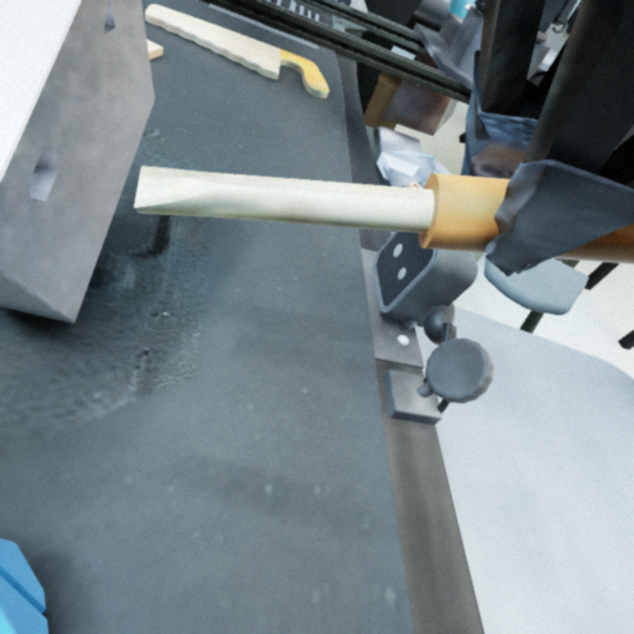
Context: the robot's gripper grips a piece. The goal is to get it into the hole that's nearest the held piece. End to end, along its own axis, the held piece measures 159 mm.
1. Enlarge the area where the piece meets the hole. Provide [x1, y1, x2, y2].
[0, 0, 340, 340]
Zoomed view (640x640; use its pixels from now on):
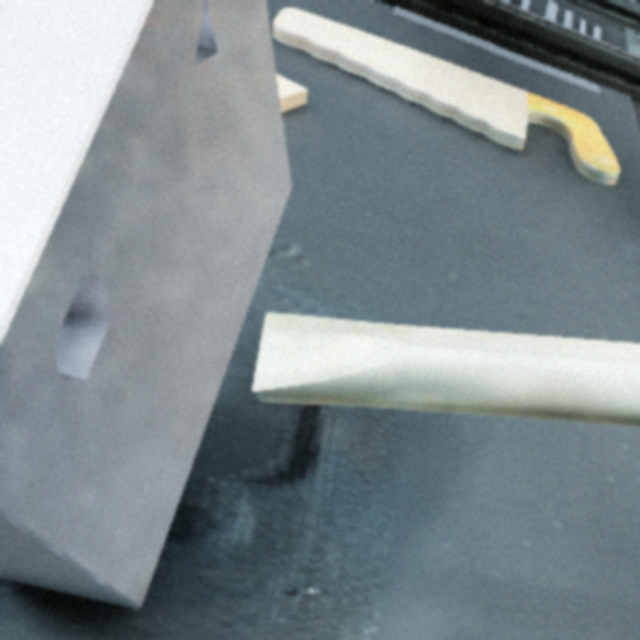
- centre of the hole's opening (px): [84, 330]
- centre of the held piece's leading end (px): [261, 357]
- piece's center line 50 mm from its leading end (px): [619, 384]
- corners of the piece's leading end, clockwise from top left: [263, 310], [272, 324], [258, 403], [249, 391]
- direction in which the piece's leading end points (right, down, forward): [-1.00, -0.07, -0.02]
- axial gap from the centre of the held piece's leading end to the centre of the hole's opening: 23.4 mm
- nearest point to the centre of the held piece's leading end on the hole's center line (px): [260, 383]
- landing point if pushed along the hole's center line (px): [79, 301]
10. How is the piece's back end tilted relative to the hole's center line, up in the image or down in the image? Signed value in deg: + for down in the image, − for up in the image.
-12
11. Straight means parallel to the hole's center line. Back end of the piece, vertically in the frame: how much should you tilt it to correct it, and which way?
12°, down
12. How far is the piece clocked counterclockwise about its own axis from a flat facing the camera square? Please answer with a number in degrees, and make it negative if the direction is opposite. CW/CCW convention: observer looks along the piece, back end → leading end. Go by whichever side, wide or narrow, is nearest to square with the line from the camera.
-28
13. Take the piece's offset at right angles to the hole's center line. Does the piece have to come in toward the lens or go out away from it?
out
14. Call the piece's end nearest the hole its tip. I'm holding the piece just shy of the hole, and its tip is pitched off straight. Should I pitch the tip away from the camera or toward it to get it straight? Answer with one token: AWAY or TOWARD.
TOWARD
